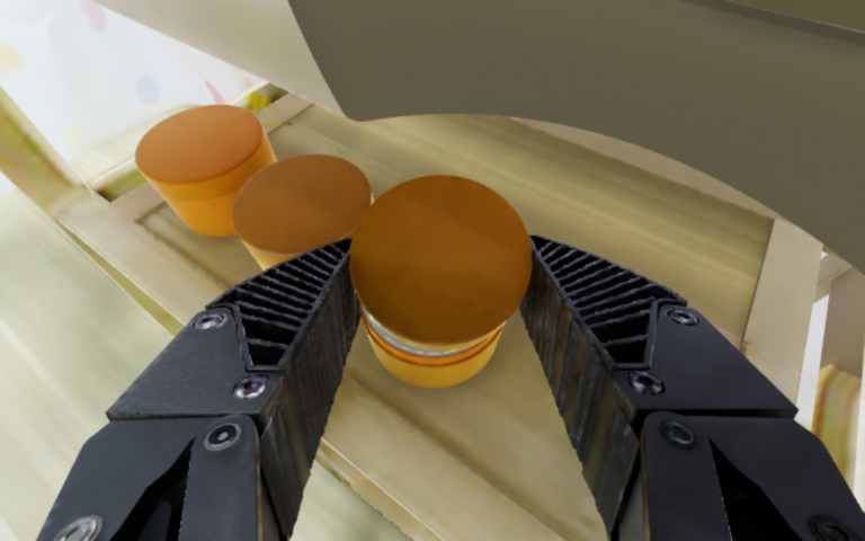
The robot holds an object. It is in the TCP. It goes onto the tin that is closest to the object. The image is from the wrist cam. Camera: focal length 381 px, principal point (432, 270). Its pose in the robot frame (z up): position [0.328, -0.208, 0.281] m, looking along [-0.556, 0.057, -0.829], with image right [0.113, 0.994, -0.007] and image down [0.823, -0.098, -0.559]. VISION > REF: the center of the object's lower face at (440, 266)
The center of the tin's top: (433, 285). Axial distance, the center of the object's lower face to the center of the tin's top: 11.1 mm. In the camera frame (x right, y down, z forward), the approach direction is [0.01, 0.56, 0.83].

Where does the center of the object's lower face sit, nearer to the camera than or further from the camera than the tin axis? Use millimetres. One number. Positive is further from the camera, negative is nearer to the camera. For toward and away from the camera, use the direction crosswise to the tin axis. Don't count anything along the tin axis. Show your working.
Bottom at (440, 266), tin at (433, 285)
Gap along the axis ≈ 11.1 mm
Pushed straight on, it lands at (439, 285)
Its miss has a component of 0.0 px nearer to the camera
Scale that way ≈ 2.55 px/mm
Offset = 0.0 / 2.55 = 0.0 mm
Answer: 0.0

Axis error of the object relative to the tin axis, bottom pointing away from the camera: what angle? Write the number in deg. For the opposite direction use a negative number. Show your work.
If it were straight, the object would be seen about 35° from end-on
It's seen about 20° from end-on
Its upper end leans 35 - 20 = 15° nearer to the camera, so its bottom points further from the camera
Answer: 15

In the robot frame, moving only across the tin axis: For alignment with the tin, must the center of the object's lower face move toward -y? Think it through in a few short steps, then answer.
Move to the right ≈ -2.1 mm, along [0.12, 0.99, 0.00]
Move further from the camera ≈ 0.0 mm, along [-0.99, 0.12, 0.00]
y: -2.1 × 0.99 + 0.0 × 0.12 = -2.1 mm
Answer: yes

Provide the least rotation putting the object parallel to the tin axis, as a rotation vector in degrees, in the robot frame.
[-2, -15, 0]

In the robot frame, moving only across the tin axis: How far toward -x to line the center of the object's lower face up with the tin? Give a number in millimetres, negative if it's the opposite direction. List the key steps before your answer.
Move to the right ≈ -2.1 mm, along [0.12, 0.99, 0.00]
Move further from the camera ≈ 0.0 mm, along [-0.99, 0.12, 0.00]
x: -2.1 × 0.12 + 0.0 × -0.99 = -0.3 mm
Answer: 0.3

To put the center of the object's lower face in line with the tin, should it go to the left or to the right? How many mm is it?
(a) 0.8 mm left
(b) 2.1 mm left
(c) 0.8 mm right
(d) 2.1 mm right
b

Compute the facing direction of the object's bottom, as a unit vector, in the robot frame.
[-0.25, 0.04, -0.97]

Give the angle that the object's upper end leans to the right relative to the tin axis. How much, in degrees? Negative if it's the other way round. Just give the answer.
-1

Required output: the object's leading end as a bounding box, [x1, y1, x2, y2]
[356, 192, 524, 351]

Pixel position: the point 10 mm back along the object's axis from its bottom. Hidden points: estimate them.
(440, 254)

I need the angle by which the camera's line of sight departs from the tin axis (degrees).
32°

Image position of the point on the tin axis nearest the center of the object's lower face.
(433, 266)

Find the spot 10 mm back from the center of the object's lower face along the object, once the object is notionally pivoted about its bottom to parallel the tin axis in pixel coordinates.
(440, 246)

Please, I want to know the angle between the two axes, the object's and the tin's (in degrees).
15°
